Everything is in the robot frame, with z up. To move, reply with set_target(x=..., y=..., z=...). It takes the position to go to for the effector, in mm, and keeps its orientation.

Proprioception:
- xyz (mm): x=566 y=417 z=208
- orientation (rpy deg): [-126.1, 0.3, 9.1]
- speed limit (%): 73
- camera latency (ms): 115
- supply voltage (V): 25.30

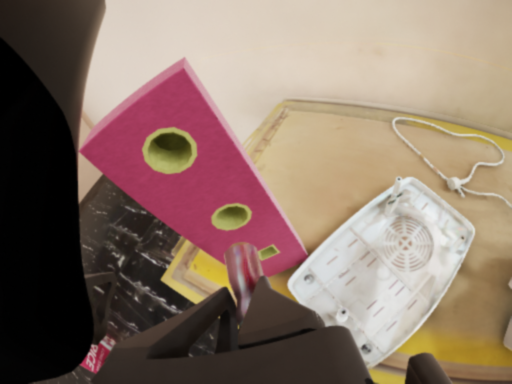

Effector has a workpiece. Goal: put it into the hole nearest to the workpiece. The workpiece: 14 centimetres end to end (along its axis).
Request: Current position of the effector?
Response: x=566 y=417 z=208
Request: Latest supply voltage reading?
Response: 25.30 V
